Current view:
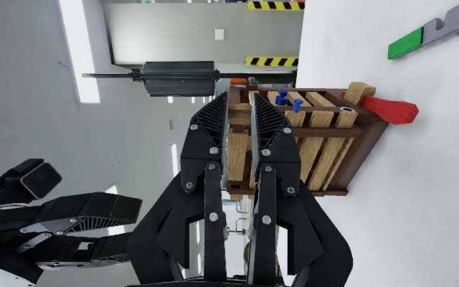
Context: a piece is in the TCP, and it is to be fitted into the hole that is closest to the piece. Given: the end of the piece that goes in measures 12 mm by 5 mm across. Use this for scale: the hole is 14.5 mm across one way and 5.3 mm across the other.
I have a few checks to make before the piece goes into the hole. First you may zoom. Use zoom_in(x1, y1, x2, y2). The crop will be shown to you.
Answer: zoom_in(190, 140, 290, 240)
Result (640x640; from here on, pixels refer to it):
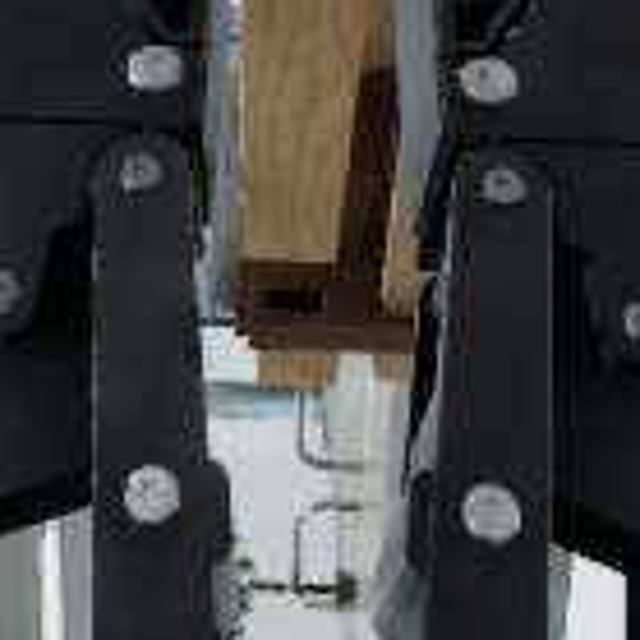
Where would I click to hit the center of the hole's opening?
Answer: (295, 300)
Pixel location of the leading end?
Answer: (288, 264)
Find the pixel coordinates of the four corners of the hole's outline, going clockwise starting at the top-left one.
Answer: (267, 290), (322, 292), (323, 310), (266, 308)
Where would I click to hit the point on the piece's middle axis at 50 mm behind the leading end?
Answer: (295, 152)
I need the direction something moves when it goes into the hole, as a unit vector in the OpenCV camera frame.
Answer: [-0.01, 0.82, 0.58]
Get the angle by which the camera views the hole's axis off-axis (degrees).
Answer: 39.5°
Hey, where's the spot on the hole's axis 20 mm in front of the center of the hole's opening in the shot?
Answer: (297, 247)
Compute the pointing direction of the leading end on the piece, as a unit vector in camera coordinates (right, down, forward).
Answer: [0.00, 0.66, 0.76]
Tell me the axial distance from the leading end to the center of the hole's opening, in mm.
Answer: 16 mm
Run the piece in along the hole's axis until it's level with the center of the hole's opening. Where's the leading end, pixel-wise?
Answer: (286, 307)
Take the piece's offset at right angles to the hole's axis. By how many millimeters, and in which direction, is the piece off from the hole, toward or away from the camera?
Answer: 3 mm toward the camera
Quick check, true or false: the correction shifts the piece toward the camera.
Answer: False
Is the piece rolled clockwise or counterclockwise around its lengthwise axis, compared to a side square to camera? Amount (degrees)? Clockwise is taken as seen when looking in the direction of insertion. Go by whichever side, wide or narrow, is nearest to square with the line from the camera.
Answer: Unclear from this view: probably between 14.0° clockwise and 16.0° counterclockwise. A closer look or another angle would help.
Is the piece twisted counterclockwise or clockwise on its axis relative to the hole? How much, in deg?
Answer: Unclear from this view: probably between 21.0° clockwise and 9.0° counterclockwise. A closer look or another angle would help.
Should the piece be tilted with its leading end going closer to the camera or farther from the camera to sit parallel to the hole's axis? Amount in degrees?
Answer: closer, 13.9°
